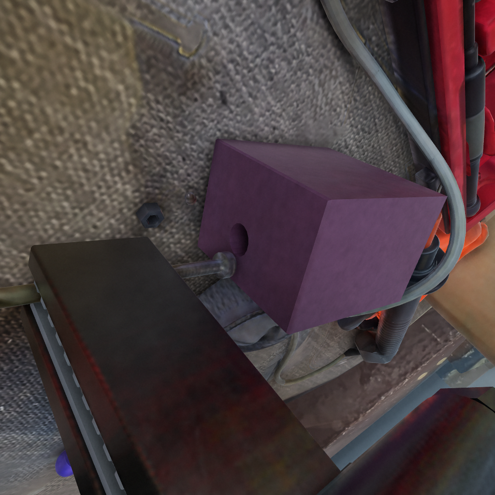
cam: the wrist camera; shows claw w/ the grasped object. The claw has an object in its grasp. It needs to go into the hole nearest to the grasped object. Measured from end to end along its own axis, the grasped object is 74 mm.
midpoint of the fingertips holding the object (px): (93, 285)
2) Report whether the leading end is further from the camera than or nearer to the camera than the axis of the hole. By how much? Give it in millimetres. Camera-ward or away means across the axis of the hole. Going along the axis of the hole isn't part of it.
4.5 mm further
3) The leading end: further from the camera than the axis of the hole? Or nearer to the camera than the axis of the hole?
further
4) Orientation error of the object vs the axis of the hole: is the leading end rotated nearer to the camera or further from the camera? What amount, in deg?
8 deg further
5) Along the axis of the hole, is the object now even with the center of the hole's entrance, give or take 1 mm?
yes
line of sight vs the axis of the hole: 55 deg
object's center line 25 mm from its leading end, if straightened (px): (141, 276)
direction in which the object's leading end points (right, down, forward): [0.71, -0.08, 0.70]
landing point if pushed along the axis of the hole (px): (232, 263)
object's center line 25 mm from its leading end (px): (148, 276)
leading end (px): (230, 264)
